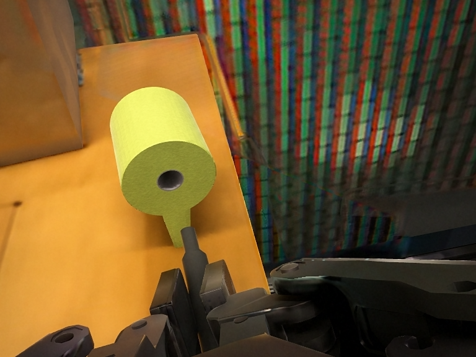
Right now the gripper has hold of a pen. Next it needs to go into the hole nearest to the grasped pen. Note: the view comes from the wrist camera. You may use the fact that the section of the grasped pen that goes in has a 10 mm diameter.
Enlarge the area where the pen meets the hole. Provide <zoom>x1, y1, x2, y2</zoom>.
<zoom>80, 130, 250, 300</zoom>
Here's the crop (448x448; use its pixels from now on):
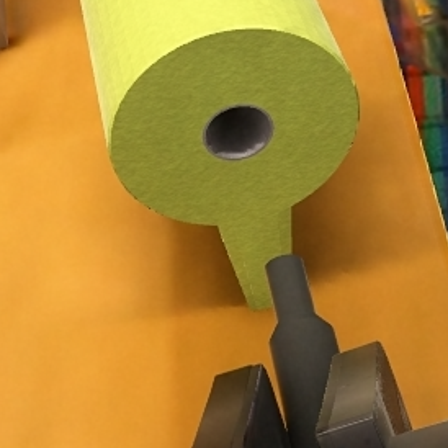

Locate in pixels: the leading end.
(283, 264)

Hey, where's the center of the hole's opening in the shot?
(238, 132)

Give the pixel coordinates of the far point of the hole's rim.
(246, 156)

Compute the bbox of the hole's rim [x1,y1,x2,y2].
[205, 106, 271, 158]

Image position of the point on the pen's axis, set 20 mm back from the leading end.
(311, 380)

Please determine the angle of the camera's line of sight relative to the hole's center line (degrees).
40 degrees

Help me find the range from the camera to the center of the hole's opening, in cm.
19.9 cm

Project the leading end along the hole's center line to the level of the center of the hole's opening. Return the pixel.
(244, 142)

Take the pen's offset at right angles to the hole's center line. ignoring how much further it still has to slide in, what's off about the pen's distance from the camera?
it's too far

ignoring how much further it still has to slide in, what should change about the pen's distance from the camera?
make it closer

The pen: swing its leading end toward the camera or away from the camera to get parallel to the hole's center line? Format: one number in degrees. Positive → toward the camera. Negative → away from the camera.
-12

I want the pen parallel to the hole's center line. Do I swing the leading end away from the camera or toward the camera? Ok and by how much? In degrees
Away, 12 degrees
